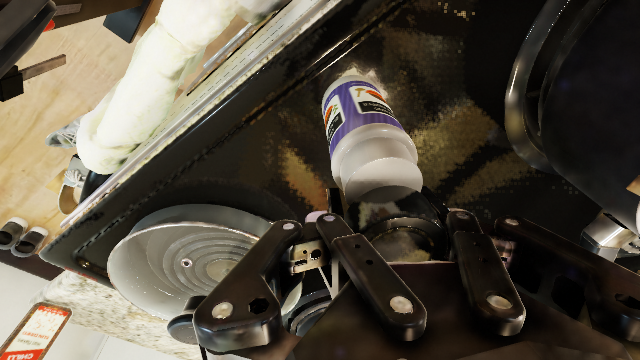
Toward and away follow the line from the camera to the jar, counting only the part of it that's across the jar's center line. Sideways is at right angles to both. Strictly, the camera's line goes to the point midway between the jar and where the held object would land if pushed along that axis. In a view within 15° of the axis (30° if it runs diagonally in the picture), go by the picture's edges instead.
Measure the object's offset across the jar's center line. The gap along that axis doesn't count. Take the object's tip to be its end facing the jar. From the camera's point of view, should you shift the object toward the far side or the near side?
The near side
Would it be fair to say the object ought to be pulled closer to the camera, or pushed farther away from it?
pulled
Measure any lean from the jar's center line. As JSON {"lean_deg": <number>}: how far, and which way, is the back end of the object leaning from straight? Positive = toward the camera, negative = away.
{"lean_deg": 6}
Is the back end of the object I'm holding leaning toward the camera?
Yes.
